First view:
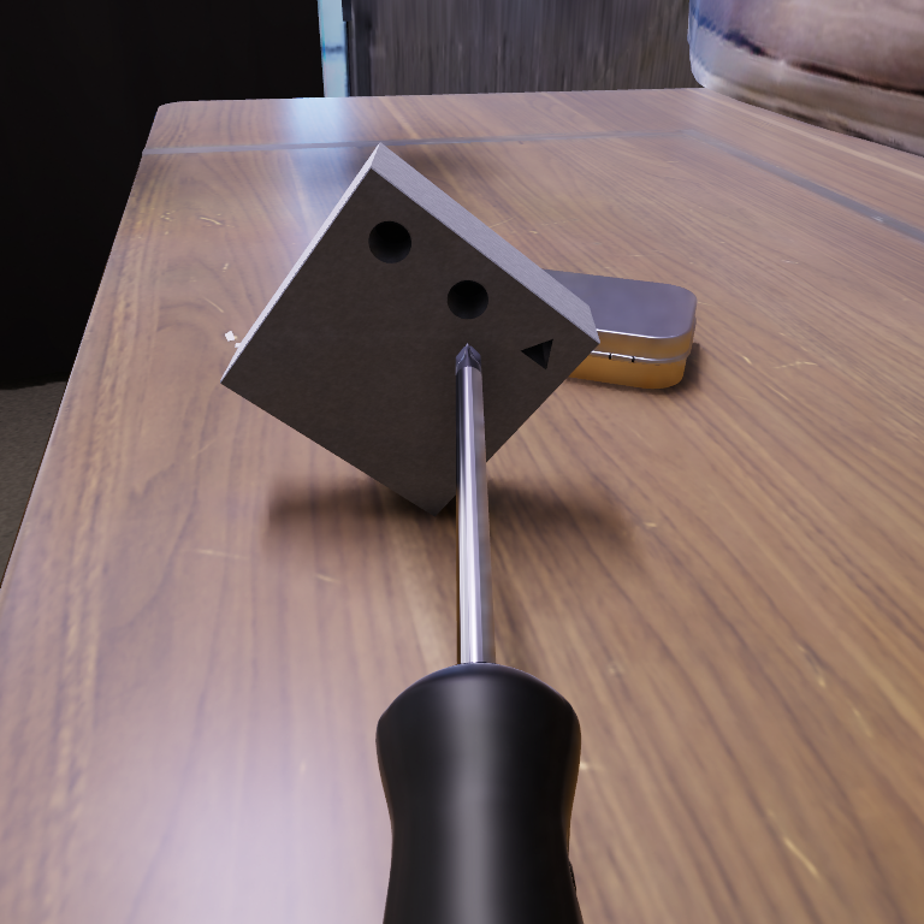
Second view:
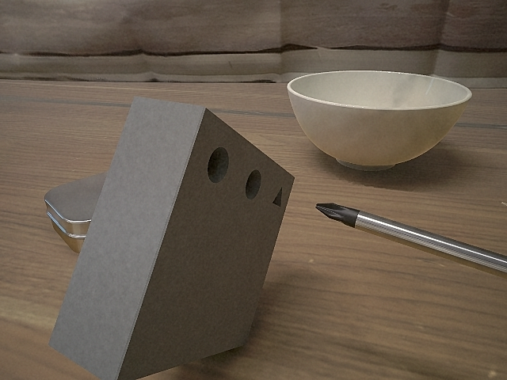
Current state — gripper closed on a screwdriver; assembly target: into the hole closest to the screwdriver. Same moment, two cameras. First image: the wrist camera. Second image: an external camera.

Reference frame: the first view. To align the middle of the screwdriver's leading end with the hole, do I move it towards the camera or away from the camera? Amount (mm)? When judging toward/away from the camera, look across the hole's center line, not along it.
2.3 mm towards
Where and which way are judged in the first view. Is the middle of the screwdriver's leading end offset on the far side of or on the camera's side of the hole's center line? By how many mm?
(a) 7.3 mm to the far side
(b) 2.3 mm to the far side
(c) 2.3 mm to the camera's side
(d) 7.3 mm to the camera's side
b
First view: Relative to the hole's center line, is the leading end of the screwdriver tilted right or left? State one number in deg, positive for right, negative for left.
-1
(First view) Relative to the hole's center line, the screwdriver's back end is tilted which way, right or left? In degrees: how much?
1 degree right
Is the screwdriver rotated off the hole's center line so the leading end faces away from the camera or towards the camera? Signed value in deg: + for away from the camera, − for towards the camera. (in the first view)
-5
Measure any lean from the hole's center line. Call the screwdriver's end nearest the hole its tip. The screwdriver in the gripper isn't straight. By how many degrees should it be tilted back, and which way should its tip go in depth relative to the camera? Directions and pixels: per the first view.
5°, tip away from the camera
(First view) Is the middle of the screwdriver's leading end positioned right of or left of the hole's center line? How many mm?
0.1 mm right
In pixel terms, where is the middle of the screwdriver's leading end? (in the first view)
[467, 346]
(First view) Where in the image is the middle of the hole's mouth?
[467, 300]
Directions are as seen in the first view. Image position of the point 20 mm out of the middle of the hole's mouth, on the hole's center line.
[467, 331]
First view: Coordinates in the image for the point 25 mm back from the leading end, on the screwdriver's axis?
[469, 404]
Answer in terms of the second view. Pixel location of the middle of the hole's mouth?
[253, 184]
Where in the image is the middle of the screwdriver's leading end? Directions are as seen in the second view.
[316, 205]
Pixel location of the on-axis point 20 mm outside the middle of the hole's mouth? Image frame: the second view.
[305, 197]
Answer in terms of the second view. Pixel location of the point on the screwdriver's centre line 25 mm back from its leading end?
[393, 230]
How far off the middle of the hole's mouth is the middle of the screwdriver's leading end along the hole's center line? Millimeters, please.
23.9 mm
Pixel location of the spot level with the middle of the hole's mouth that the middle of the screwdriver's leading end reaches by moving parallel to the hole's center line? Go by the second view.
[253, 190]
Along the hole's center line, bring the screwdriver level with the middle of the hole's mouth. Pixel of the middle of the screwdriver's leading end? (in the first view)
[468, 308]
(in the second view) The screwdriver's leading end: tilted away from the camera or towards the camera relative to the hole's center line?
towards
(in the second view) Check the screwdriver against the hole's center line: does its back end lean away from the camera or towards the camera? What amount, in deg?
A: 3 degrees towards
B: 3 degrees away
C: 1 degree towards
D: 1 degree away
B
